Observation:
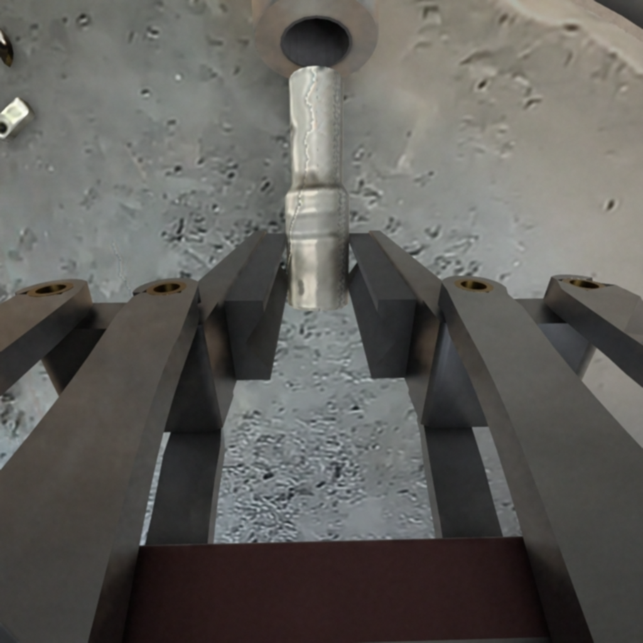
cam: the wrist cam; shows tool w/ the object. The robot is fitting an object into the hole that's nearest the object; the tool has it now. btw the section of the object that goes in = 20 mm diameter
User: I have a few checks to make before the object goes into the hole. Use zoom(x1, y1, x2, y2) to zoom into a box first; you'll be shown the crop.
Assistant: zoom(90, 0, 470, 380)
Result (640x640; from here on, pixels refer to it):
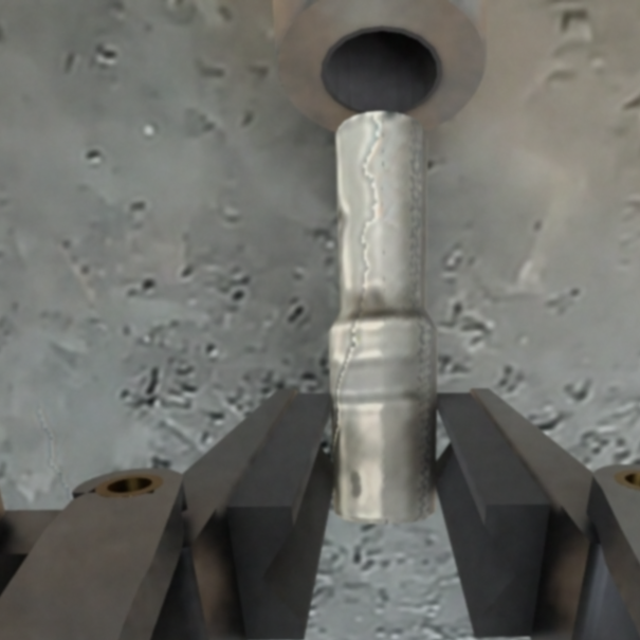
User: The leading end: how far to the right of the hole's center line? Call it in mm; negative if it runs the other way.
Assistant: -0.3
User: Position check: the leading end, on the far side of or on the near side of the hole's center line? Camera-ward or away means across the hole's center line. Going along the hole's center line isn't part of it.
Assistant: Far side
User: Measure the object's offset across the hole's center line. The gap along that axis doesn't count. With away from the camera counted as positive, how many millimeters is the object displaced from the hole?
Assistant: 2.3 mm
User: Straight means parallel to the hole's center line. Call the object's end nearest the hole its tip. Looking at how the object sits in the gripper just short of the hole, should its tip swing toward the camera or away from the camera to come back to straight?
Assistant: Its tip should swing 6.9° away from the camera.
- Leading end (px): [381, 134]
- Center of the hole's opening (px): [381, 76]
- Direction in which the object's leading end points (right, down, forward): [-0.01, -0.97, -0.24]
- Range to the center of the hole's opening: 13.3 cm
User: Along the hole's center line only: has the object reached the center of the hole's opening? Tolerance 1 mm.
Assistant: No
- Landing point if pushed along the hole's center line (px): [380, 85]
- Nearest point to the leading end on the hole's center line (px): [382, 126]
